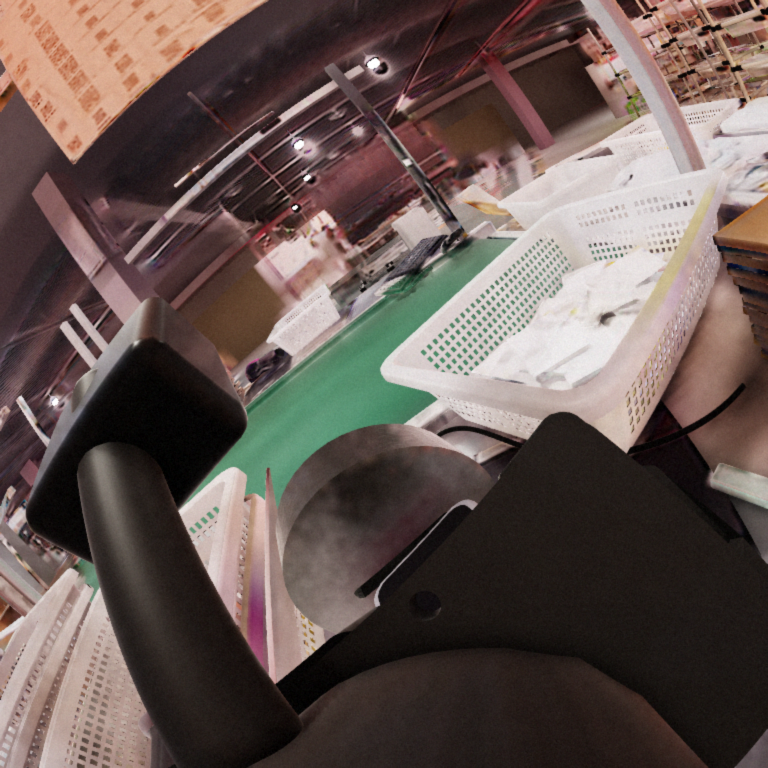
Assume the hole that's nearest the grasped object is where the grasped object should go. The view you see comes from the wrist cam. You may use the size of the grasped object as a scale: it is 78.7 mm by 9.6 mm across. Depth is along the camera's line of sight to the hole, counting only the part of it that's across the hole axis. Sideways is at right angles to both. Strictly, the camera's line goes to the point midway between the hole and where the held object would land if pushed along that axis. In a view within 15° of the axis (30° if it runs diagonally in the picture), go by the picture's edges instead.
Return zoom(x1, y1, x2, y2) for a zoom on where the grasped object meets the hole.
zoom(330, 440, 560, 670)
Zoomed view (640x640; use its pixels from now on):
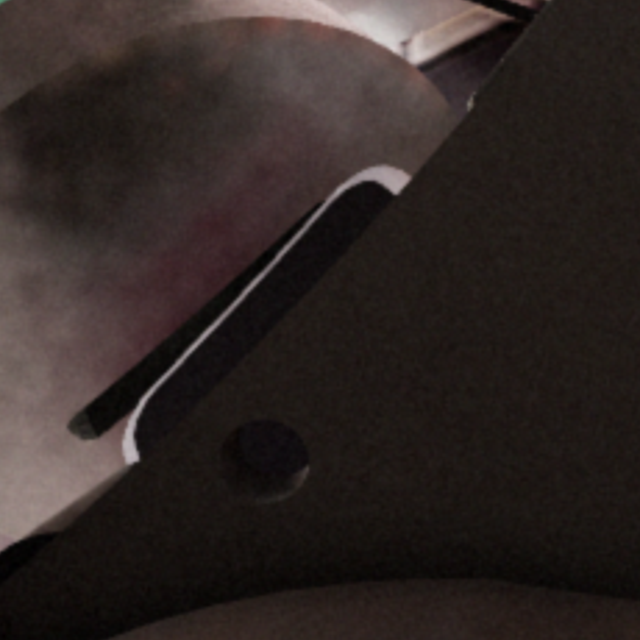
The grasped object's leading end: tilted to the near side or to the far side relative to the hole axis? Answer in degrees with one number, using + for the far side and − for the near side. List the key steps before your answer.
If it were straight, the grasped object would be seen about 43° from end-on
It's seen about 31° from end-on
Its back end leans 43 - 31 = 12° to the near side, so its leading end points to the far side
Answer: 12
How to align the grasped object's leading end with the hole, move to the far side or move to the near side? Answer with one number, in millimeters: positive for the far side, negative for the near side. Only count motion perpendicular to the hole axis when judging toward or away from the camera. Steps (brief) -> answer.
Leading end at (253, 301), hole at (205, 326)
Gap along the axis ≈ 18.0 mm
Pushed straight in, it lands at (219, 256)
Its miss has a component of 50.2 px to the near side
Scale that way ≈ 3.35 px/mm
Offset = 50.2 / 3.35 = 15.0 mm
Answer: 15.0
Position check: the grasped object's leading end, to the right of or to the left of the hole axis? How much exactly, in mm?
11.4 mm right
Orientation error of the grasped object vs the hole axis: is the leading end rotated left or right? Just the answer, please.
Right
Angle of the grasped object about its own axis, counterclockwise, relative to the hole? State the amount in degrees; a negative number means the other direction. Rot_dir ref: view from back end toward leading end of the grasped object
6
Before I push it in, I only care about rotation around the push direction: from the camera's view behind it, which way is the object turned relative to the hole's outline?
Counterclockwise
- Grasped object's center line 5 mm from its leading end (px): (260, 312)
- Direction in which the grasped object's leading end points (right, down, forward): [-0.20, -0.04, 0.98]
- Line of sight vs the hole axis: 43°
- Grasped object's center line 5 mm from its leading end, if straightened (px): (263, 314)
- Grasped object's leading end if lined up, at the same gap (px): (237, 373)
